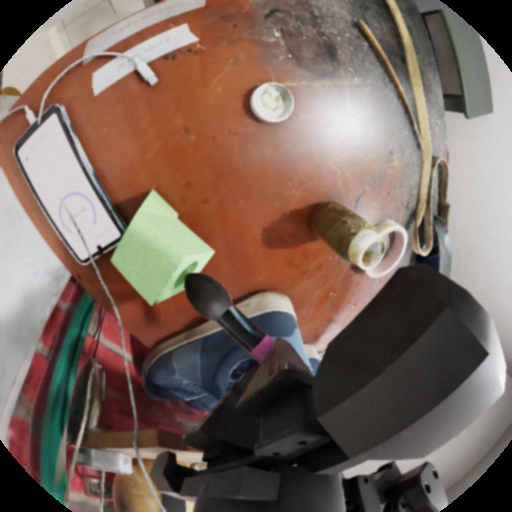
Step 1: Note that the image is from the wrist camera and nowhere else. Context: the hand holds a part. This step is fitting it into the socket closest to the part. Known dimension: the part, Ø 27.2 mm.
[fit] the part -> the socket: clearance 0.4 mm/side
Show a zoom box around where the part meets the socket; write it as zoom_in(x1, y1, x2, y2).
zoom_in(120, 240, 260, 380)
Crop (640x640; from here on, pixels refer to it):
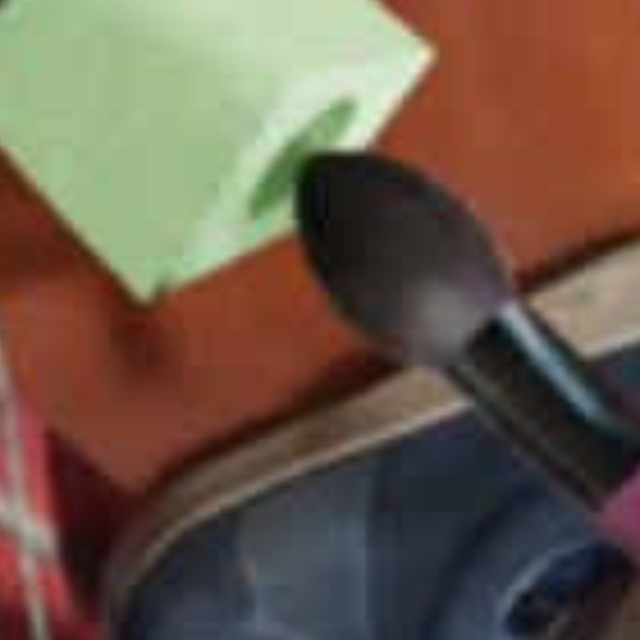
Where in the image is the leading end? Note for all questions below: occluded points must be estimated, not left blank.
(309, 163)
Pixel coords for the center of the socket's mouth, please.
(301, 158)
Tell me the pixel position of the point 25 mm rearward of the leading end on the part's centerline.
(414, 271)
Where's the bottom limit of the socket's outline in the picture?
(248, 219)
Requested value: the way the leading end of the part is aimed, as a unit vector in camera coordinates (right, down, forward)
[-0.74, -0.64, 0.21]
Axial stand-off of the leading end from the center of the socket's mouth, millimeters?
3.9 mm
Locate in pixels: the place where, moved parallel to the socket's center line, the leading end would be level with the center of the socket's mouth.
(292, 147)
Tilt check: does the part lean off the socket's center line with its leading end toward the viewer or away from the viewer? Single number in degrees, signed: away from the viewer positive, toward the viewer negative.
9
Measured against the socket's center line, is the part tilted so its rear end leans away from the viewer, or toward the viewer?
toward
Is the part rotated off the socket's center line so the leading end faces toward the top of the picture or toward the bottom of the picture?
up
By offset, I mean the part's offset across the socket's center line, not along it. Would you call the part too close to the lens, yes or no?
Yes
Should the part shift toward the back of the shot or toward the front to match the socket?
Toward the back
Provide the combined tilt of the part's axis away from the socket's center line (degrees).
9
